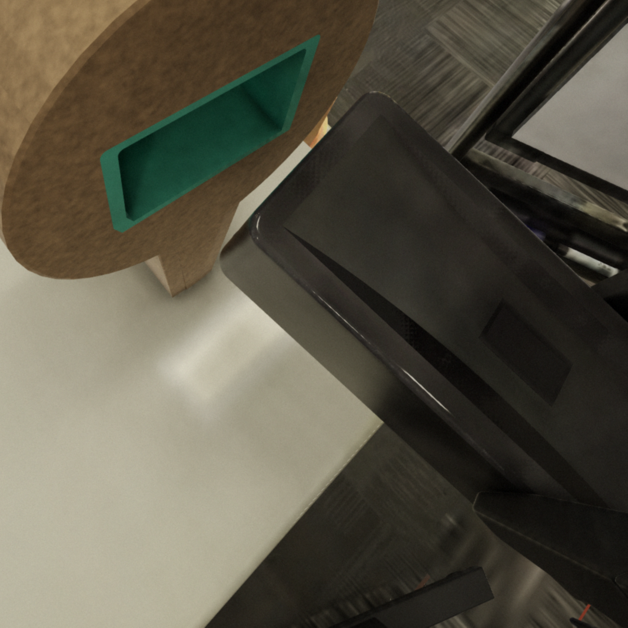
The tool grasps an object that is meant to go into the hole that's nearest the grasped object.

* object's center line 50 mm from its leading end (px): (446, 321)
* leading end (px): (288, 174)
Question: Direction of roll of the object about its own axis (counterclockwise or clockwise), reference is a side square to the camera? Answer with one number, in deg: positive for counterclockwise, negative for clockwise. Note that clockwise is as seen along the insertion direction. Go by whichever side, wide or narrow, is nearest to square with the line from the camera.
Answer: -31
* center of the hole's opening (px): (214, 139)
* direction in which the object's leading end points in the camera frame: [-0.74, -0.68, -0.03]
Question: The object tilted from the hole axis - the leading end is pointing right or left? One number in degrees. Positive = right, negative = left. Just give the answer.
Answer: -6
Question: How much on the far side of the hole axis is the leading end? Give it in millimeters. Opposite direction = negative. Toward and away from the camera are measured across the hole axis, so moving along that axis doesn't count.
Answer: +5
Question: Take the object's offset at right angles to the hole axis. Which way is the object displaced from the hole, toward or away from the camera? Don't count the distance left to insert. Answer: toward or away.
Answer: away
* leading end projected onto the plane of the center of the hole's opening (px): (243, 123)
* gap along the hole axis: 17 mm
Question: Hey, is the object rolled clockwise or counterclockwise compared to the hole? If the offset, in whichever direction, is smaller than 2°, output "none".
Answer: none
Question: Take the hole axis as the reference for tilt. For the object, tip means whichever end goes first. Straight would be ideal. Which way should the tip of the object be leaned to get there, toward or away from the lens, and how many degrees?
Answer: Away from the lens, 15°
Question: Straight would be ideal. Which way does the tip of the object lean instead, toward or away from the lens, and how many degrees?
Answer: Toward the lens, 15°
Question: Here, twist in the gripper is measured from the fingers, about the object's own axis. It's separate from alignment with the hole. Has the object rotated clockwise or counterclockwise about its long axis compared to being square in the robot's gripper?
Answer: counterclockwise
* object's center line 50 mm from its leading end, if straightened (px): (442, 345)
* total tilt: 16°
